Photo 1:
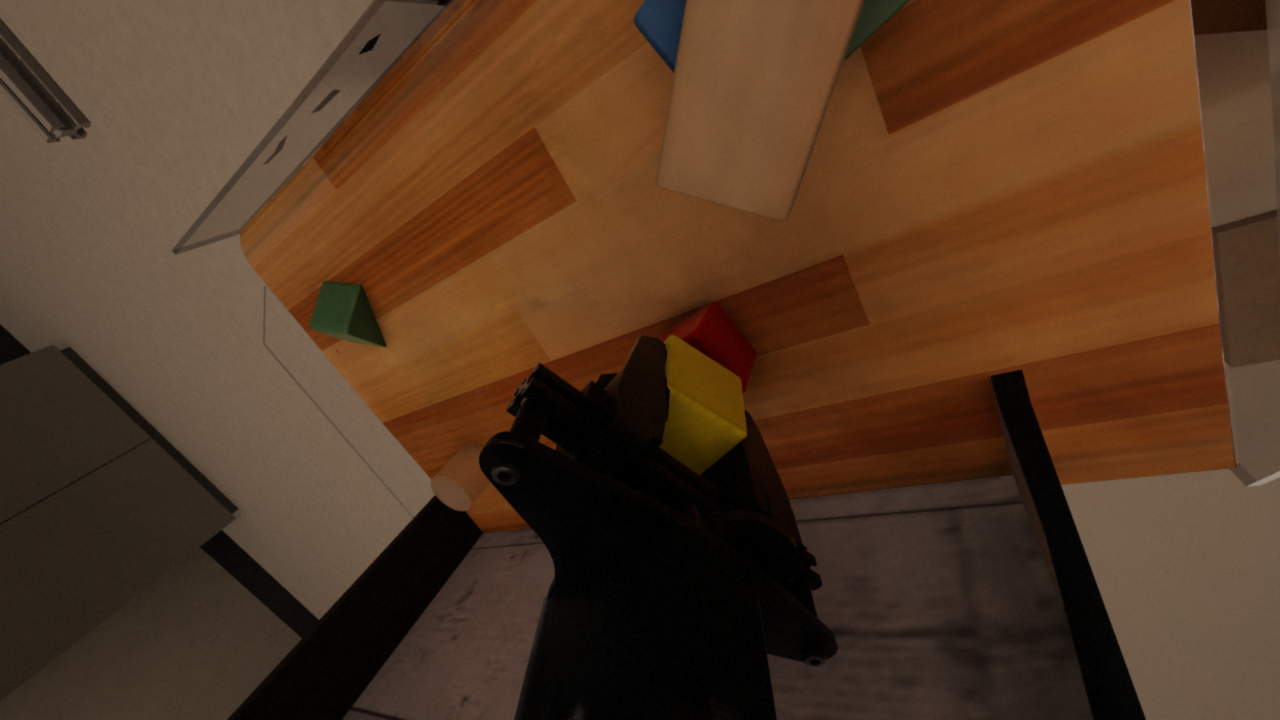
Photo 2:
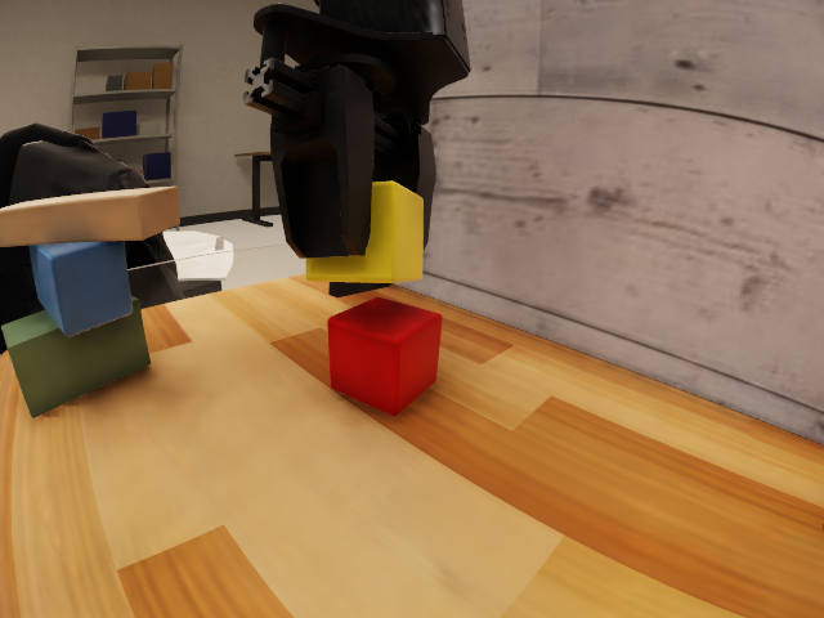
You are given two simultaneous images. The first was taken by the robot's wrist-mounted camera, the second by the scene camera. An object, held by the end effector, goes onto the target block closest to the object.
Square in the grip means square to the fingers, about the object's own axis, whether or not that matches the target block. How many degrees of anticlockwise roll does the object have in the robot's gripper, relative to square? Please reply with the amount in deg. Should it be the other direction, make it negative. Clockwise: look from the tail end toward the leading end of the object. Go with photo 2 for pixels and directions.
+6

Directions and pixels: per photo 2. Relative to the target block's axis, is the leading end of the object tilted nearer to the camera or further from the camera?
Nearer

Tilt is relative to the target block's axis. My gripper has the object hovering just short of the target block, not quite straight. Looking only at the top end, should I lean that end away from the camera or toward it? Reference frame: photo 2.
Toward the camera.

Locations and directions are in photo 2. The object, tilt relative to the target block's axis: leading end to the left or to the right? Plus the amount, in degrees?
2 deg right

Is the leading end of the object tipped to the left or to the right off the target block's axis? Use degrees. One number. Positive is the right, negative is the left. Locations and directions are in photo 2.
+2

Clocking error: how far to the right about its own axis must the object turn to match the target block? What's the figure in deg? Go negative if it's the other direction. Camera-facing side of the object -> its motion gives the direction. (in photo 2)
-13

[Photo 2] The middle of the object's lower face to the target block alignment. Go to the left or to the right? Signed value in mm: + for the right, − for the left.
+7

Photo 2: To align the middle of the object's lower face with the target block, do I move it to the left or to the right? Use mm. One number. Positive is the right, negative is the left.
+7

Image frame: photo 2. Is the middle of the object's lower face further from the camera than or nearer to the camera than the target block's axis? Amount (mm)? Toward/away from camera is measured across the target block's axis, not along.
2 mm nearer

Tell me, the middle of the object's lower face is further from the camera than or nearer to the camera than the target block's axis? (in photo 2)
Nearer
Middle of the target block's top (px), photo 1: (691, 379)
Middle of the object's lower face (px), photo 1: (681, 382)
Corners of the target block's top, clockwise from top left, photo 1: (639, 366), (696, 331), (746, 393), (686, 421)
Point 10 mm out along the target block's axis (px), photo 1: (683, 394)
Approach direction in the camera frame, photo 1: [0.35, -0.52, 0.78]
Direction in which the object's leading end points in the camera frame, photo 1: [0.10, -0.57, 0.82]
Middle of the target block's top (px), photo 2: (386, 314)
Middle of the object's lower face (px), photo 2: (367, 280)
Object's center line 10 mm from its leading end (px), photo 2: (367, 250)
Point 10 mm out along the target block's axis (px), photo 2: (387, 287)
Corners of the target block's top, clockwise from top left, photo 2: (325, 316), (377, 295), (444, 313), (398, 341)
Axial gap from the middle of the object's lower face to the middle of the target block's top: 13 mm
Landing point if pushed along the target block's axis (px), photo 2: (366, 316)
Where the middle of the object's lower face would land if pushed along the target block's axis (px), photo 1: (690, 363)

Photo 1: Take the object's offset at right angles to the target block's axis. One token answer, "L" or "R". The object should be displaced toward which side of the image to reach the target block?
R

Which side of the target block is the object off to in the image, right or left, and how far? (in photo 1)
Left, 3 mm
